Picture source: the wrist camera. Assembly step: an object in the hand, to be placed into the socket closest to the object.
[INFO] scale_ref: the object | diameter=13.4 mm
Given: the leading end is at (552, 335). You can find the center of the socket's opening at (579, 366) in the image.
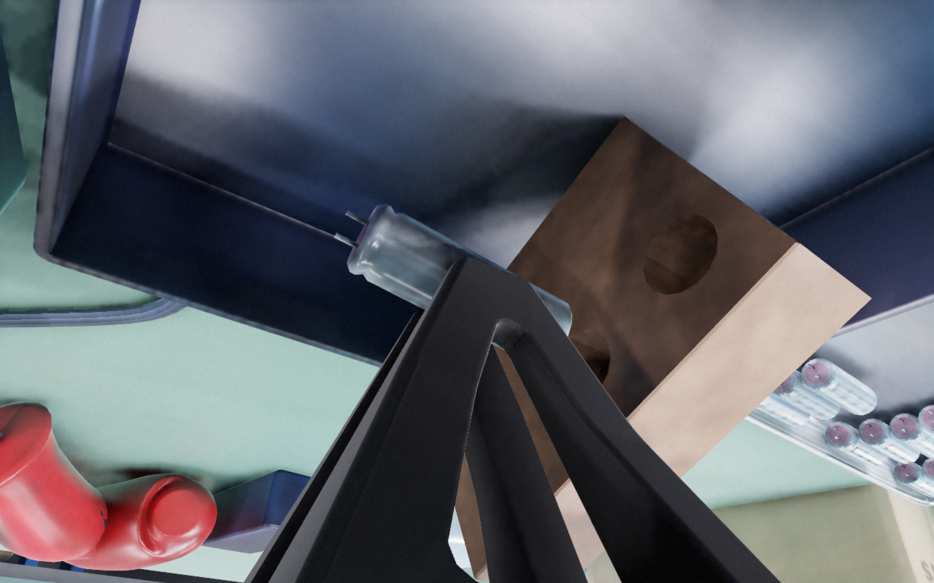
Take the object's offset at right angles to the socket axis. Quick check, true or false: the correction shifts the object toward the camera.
False
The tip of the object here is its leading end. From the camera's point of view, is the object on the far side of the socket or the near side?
The near side
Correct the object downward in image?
Yes
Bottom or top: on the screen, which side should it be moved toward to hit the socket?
bottom
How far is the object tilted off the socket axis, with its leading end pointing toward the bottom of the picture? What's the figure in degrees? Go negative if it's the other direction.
+3.4
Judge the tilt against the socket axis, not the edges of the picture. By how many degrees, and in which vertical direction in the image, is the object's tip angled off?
3.4° down
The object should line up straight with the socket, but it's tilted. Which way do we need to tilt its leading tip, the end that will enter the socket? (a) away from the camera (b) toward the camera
a
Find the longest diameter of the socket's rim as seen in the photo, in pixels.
79 px
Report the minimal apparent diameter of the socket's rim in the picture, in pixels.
54 px
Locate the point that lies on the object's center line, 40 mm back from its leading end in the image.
(365, 236)
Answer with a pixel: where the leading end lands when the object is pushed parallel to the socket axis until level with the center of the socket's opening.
(611, 361)
